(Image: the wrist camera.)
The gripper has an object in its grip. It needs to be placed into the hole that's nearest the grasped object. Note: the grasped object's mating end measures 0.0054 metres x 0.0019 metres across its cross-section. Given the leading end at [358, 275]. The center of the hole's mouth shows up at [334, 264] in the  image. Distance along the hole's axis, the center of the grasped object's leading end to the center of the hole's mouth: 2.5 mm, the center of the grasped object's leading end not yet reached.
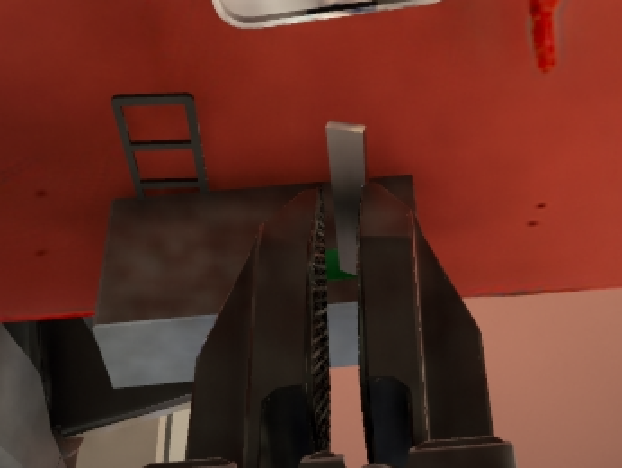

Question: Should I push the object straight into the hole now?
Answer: No. Tilt the object's tail end 9° to the near side, pivoting on its leading end. Turn it 16° counterclockwise, as seen from its tail end. Move the object 3.9 mm left and 4.8 mm to the far side. Then guide it straight in.
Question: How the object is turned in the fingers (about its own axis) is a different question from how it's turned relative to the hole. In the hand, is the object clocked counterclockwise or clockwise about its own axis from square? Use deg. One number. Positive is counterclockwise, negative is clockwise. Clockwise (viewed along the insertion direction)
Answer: -15
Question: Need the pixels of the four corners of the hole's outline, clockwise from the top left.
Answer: [305, 253], [361, 248], [363, 276], [306, 281]
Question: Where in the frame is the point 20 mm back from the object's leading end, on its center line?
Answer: [352, 182]
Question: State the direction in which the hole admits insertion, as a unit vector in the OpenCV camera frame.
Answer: [0.02, 0.75, 0.66]
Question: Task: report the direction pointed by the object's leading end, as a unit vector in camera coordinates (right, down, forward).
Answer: [0.02, 0.85, 0.52]
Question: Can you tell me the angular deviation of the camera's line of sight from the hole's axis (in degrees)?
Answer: 39
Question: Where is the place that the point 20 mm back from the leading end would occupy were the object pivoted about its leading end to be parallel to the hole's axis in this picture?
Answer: [351, 196]
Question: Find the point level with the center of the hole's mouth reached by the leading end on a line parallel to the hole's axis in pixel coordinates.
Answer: [358, 284]
